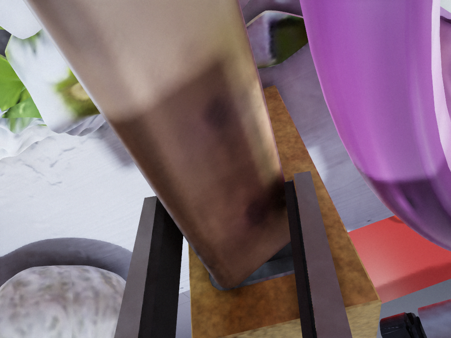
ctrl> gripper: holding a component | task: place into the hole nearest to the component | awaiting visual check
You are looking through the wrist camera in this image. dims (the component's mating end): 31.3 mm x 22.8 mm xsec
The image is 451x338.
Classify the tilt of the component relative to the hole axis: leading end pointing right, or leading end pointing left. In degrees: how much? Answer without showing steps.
0°

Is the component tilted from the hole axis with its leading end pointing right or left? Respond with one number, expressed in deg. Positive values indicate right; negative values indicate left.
0

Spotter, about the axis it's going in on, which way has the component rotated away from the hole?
Counterclockwise

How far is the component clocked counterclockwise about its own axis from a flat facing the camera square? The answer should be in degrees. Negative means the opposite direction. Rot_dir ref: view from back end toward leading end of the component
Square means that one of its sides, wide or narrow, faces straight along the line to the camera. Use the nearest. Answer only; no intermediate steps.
15
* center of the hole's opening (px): (255, 246)
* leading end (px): (245, 241)
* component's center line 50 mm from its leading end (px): (190, 124)
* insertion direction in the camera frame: [0.28, 0.68, 0.68]
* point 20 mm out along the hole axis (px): (241, 212)
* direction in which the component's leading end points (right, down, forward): [0.29, 0.69, 0.67]
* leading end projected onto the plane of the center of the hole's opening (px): (248, 249)
